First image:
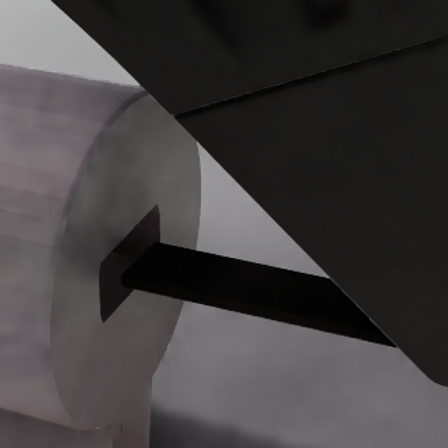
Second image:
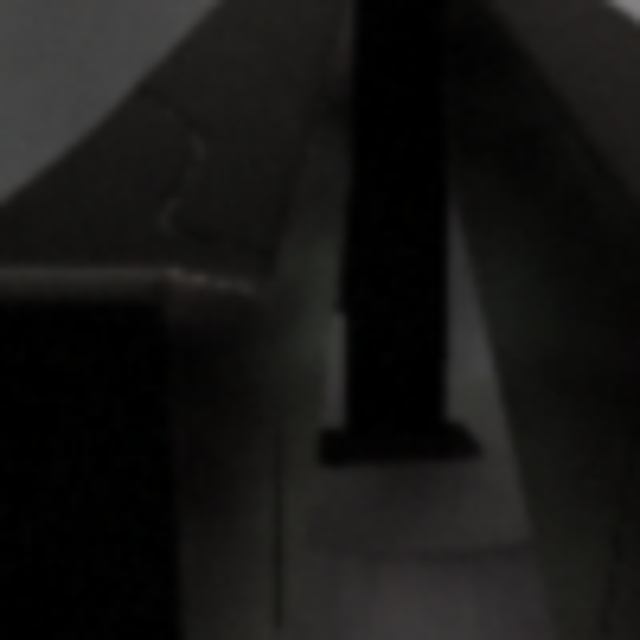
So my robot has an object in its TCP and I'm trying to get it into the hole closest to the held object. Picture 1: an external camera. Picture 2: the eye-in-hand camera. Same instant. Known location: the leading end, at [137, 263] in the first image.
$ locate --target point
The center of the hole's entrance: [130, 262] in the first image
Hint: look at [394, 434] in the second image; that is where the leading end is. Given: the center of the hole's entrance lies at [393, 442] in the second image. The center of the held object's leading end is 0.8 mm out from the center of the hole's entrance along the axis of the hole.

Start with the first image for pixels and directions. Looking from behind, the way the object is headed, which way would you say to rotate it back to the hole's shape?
Counterclockwise.
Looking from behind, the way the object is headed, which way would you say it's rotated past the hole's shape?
Clockwise.
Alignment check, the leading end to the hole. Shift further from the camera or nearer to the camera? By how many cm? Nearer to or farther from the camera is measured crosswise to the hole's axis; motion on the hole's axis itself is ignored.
further, 0.01 cm
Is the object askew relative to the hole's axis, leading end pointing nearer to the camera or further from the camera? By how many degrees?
nearer, 1 degree
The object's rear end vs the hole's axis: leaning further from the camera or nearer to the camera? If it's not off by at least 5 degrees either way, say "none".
none
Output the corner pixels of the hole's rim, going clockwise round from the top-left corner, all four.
[159, 201], [160, 260], [100, 326], [98, 265]
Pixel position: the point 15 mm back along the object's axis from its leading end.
[276, 293]
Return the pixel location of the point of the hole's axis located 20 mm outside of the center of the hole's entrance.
[316, 304]
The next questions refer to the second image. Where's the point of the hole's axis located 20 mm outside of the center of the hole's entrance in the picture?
[401, 204]
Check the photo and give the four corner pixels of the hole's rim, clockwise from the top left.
[301, 429], [461, 419], [488, 457], [319, 468]
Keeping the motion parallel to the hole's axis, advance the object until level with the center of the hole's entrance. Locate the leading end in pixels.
[394, 443]
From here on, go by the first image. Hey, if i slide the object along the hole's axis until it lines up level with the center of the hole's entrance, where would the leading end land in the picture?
[130, 261]
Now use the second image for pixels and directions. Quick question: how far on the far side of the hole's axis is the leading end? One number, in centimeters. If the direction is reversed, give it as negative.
-0.01
